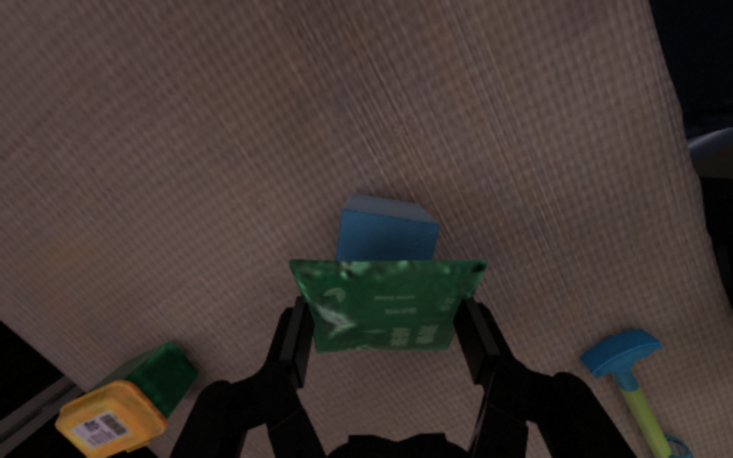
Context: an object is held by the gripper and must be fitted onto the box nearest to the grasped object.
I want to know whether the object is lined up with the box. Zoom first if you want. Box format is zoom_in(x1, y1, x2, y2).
zoom_in(260, 100, 590, 430)
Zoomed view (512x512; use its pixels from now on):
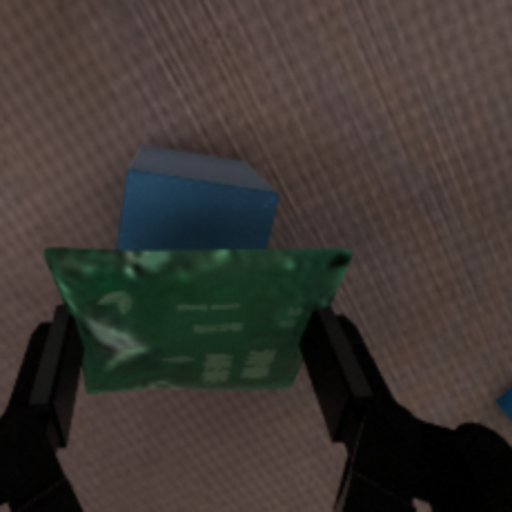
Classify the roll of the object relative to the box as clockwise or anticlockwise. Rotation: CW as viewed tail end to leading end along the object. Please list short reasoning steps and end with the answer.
Across its leading end, its midline runs from x=77, y=330 to x=309, y=326
Matched to the box, that would run from x=75, y=321 to x=304, y=335
So it's rolled about 8° anticlockwise
Answer: anticlockwise
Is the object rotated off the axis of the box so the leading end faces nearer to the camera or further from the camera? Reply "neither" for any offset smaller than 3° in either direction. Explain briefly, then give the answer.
If it were straight, the object would be seen about 33° from end-on
It's seen about 61° from end-on
Its tail end leans 61 - 33 = 28° further from the camera, so its leading end points nearer to the camera
Answer: nearer
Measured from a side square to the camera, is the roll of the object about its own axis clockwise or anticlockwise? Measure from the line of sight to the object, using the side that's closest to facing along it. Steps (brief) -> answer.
Across its leading end, its midline runs from x=77, y=330 to x=309, y=326
Square to the camera, that would run from x=79, y=335 to x=312, y=321
So it's rolled about 6° clockwise
Answer: clockwise
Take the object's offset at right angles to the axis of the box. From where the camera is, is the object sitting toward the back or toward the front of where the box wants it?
back
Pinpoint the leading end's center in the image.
x=194, y=328
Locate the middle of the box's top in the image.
x=188, y=265
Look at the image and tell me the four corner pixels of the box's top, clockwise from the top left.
x=126, y=169, x=280, y=193, x=243, y=349, x=105, y=329
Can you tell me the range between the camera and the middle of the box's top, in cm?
19.1 cm
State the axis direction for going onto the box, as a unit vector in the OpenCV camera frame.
[0.01, -0.27, 0.96]
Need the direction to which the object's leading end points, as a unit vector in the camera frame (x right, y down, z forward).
[-0.02, -0.69, 0.72]
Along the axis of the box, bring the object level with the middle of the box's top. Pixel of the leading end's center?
x=188, y=272
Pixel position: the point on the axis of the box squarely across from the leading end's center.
x=194, y=318
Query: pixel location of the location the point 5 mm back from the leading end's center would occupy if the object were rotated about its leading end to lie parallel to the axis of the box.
x=194, y=336
